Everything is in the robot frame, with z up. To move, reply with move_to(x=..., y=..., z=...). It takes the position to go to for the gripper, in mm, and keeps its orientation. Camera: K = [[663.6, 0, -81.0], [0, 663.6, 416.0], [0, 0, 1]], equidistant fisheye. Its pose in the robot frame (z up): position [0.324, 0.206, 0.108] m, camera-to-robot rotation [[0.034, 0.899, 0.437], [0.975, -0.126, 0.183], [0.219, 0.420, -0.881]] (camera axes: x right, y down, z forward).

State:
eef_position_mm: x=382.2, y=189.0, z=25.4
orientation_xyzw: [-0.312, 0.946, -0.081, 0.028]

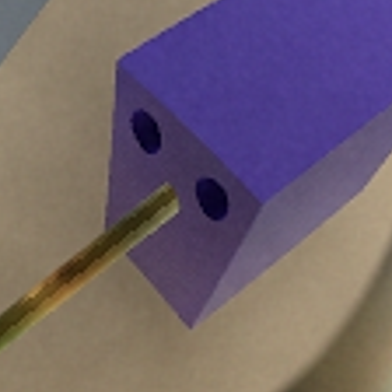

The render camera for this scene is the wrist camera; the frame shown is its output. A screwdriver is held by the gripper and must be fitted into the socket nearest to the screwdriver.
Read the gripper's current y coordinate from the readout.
189.0 mm
